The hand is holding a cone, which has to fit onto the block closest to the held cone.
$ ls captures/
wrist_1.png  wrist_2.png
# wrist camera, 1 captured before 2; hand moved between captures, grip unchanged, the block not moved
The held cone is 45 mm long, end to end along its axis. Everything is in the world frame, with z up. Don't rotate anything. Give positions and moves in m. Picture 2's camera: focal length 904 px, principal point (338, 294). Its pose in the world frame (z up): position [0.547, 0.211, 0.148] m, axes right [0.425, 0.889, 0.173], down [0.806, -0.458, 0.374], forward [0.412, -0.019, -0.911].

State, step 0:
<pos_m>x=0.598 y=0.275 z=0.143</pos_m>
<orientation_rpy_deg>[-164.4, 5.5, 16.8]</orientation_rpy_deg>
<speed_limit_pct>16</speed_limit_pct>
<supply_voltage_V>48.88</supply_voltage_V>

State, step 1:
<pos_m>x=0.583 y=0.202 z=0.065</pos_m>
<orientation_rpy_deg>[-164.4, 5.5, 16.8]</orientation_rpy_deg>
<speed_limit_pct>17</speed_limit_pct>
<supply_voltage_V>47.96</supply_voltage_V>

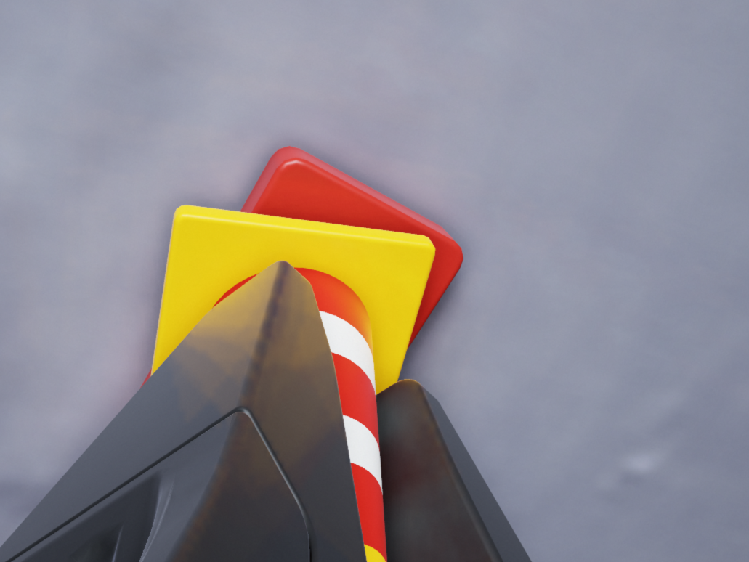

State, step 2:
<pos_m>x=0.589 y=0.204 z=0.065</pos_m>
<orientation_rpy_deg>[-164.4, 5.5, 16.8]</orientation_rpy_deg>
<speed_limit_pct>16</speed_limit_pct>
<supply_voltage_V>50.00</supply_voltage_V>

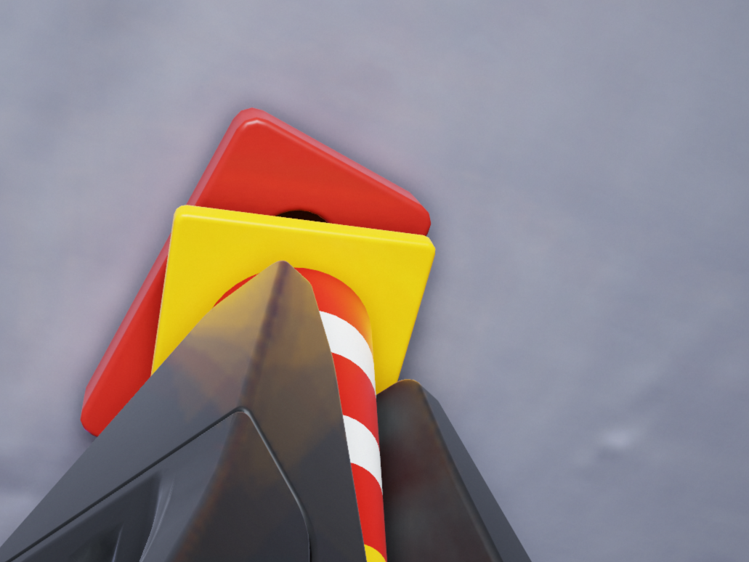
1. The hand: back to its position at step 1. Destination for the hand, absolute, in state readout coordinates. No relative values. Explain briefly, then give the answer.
Now at x=0.589 y=0.204 z=0.065
Move by x=-0.006 y=-0.002 z=0.000
x: 0.589 - 0.006 = 0.583
y: 0.204 - 0.002 = 0.202
z: 0.065 + 0.000 = 0.065
Answer: x=0.583 y=0.202 z=0.065
